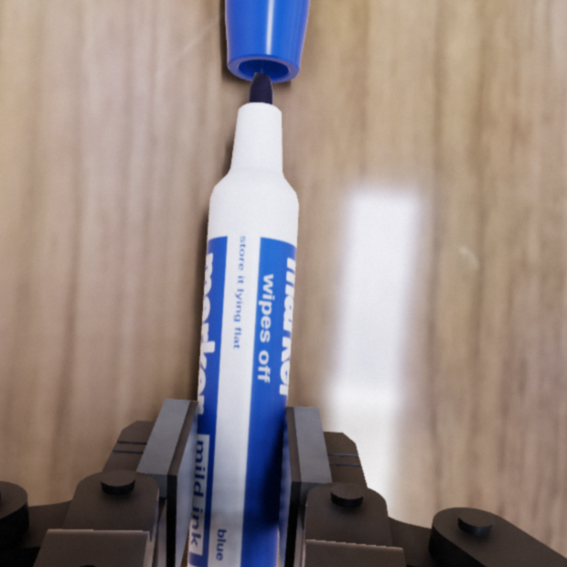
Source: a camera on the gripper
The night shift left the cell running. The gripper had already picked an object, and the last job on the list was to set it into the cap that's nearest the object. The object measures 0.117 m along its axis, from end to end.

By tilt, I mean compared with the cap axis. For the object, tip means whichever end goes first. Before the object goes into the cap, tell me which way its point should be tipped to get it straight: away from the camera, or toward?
Toward

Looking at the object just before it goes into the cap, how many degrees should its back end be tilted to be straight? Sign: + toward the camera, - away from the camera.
-3.7°

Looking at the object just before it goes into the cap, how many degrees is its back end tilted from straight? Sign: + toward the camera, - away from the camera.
+3.7°

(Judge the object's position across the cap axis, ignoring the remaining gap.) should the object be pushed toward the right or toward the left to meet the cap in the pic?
toward the right

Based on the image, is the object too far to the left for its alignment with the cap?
Yes

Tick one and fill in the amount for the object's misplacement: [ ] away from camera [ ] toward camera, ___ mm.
Toward camera, 5.8 mm

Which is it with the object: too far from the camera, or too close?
Too close to the camera, 5.8 mm.

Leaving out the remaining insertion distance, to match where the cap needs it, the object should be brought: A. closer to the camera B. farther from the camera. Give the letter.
B
